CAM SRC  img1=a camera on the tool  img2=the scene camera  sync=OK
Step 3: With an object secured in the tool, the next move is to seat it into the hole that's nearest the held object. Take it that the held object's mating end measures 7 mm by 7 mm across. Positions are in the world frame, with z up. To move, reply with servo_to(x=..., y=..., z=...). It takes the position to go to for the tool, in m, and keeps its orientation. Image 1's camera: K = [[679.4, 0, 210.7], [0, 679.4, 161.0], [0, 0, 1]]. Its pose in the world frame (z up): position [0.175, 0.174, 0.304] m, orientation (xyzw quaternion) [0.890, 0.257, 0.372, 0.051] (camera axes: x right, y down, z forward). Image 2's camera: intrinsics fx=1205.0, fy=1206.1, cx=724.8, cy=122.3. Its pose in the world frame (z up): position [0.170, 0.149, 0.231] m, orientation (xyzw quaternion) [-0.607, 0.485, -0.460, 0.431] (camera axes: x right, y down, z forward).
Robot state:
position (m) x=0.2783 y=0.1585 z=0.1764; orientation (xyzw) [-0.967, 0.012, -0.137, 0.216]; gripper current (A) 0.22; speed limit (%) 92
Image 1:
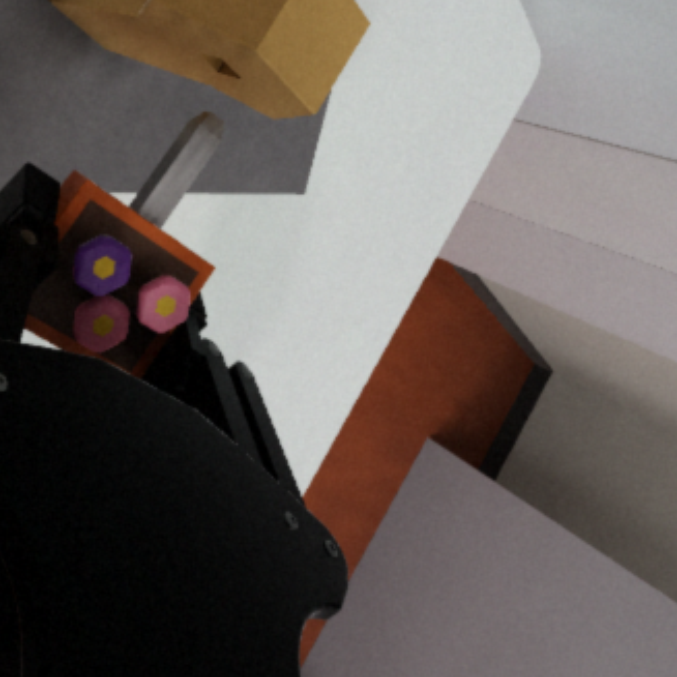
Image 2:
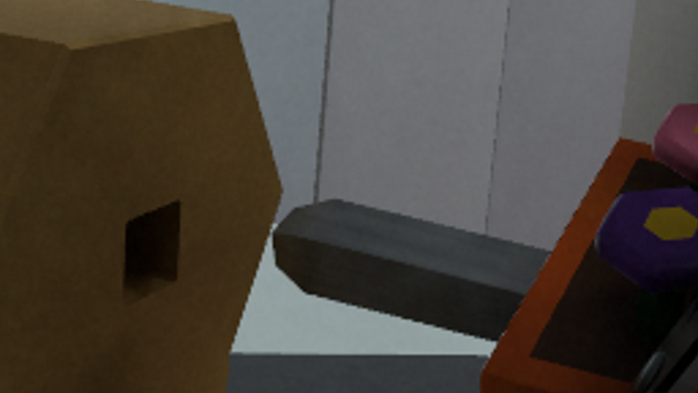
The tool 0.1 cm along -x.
servo_to(x=0.2773, y=0.1585, z=0.1764)
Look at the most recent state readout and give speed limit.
92%
